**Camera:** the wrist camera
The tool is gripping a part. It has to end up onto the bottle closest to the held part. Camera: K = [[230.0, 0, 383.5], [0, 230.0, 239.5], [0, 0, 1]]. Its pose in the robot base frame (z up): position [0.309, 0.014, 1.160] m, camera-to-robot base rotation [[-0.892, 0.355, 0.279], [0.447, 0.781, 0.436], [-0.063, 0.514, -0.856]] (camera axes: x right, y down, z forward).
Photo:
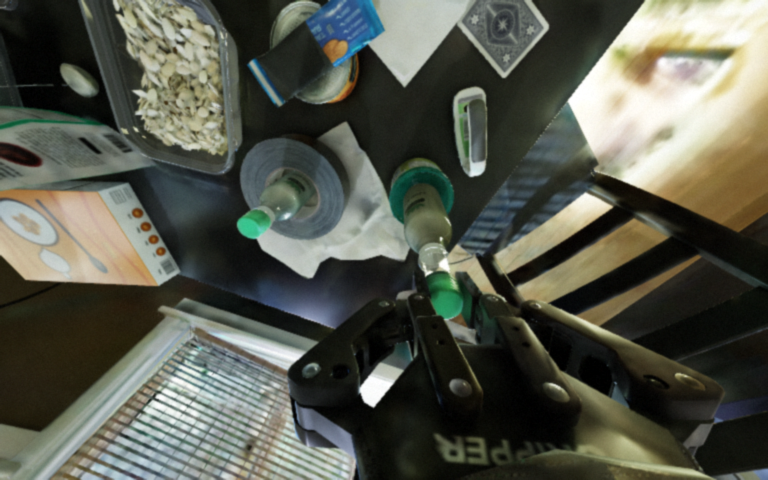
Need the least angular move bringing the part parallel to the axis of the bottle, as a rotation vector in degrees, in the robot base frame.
[-5, 3, 0]
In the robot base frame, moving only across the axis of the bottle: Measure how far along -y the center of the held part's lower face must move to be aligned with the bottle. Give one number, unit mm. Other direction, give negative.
0
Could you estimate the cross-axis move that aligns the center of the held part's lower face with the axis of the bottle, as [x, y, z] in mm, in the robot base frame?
[0.1, 0.0, 0.0]
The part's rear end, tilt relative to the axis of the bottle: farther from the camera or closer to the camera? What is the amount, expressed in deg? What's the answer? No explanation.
closer, 5°
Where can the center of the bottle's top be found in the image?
x=437, y=276
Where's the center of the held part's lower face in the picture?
x=439, y=285
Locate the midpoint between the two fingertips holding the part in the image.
x=438, y=283
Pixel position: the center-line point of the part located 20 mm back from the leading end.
x=444, y=304
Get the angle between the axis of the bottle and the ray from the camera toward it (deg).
41°
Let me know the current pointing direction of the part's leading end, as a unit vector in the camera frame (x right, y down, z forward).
[0.06, -0.43, 0.90]
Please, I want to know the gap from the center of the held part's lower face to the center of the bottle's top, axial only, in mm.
10 mm
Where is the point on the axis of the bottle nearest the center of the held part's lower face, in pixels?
x=439, y=285
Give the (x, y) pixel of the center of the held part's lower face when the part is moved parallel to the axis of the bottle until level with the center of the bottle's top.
x=437, y=276
